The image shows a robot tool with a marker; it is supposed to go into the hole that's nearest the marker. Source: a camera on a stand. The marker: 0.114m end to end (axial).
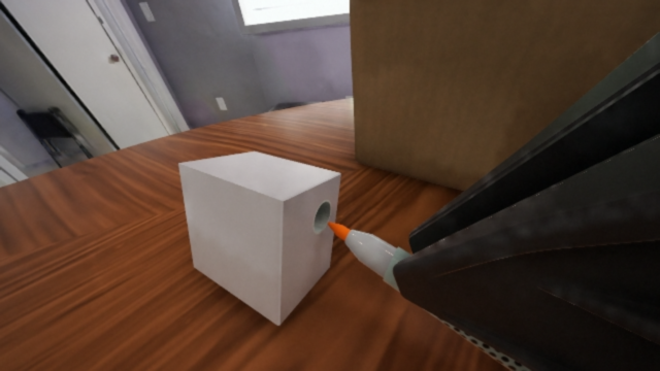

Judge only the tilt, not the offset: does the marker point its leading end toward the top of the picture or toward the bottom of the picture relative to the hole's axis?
up
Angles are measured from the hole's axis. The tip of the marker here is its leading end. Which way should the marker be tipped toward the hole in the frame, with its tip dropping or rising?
dropping
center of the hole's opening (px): (322, 216)
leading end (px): (327, 222)
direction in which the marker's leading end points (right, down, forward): [-0.80, -0.45, 0.39]
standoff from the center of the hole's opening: 2.4 mm
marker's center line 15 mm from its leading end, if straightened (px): (365, 236)
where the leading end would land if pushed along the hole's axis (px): (322, 220)
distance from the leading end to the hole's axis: 1.5 mm
